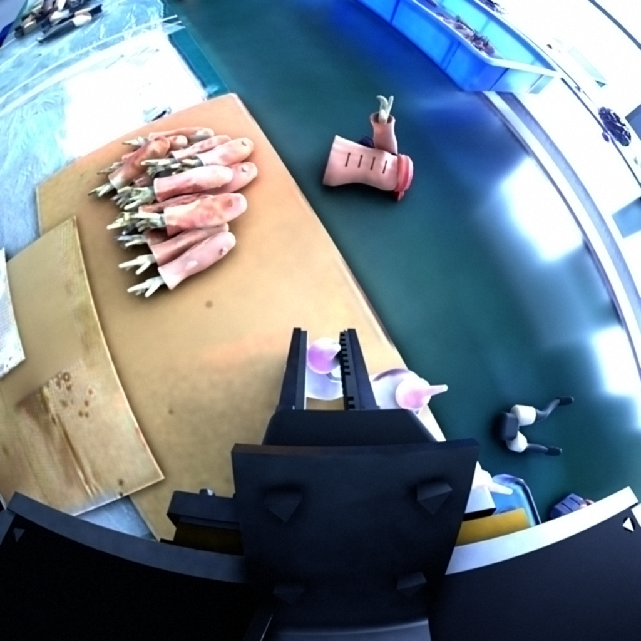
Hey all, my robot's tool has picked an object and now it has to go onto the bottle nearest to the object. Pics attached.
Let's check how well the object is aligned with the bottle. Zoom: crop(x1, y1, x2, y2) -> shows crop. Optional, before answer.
crop(270, 310, 370, 410)
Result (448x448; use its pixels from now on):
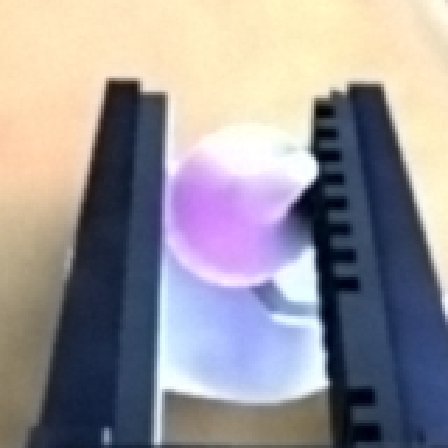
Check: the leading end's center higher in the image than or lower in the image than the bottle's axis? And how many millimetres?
5.4 mm higher
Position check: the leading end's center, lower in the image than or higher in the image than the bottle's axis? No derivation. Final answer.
higher
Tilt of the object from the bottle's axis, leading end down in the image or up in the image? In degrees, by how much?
1° down
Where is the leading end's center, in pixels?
(233, 212)
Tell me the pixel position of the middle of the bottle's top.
(309, 261)
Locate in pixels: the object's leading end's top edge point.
(233, 138)
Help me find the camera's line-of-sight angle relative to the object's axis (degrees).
11
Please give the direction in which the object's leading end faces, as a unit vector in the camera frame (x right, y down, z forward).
[-0.16, 0.23, 0.96]
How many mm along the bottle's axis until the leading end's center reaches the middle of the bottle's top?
Unclear when looking along the axis: about 0 to 11 mm. A look from the side would settle it.
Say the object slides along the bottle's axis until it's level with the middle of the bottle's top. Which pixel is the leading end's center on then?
(232, 212)
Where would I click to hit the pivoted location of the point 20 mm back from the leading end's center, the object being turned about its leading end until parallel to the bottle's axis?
(268, 191)
